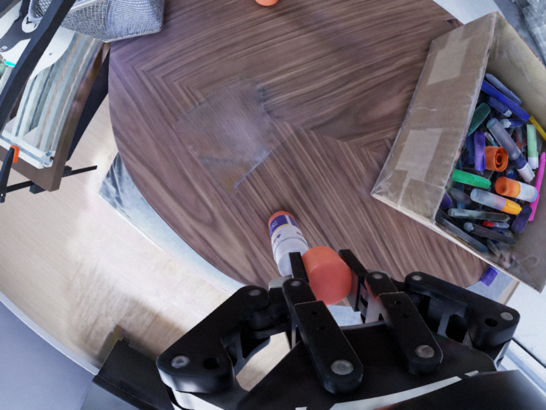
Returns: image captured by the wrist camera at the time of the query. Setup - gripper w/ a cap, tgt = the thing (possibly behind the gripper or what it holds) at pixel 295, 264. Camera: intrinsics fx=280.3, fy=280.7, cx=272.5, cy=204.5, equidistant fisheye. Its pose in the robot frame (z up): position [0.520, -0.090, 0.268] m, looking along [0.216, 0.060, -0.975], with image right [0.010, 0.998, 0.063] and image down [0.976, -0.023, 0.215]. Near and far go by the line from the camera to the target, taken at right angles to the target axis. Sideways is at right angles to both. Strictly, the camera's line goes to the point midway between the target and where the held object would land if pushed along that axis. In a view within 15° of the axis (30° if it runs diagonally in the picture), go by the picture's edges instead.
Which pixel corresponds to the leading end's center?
(319, 267)

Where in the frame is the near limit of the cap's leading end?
(311, 247)

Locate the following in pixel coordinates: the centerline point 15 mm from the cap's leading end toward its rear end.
(325, 276)

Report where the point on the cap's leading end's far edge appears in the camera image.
(326, 285)

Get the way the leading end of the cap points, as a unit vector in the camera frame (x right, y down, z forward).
[-0.05, -0.14, 0.99]

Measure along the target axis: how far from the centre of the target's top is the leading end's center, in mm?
18 mm

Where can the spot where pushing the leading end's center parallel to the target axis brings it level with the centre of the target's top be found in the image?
(313, 255)

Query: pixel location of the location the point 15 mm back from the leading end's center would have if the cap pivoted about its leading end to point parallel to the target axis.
(325, 278)

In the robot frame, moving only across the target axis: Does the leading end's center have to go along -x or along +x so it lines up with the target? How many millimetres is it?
+x, 6 mm

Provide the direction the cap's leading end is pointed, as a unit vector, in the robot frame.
[0.08, 0.01, -1.00]

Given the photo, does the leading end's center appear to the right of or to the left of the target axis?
Right

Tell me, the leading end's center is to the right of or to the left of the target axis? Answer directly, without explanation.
Right

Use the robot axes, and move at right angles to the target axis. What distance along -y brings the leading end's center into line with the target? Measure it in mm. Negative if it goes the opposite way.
+12

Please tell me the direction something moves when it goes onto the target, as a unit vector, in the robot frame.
[0.00, 0.00, -1.00]
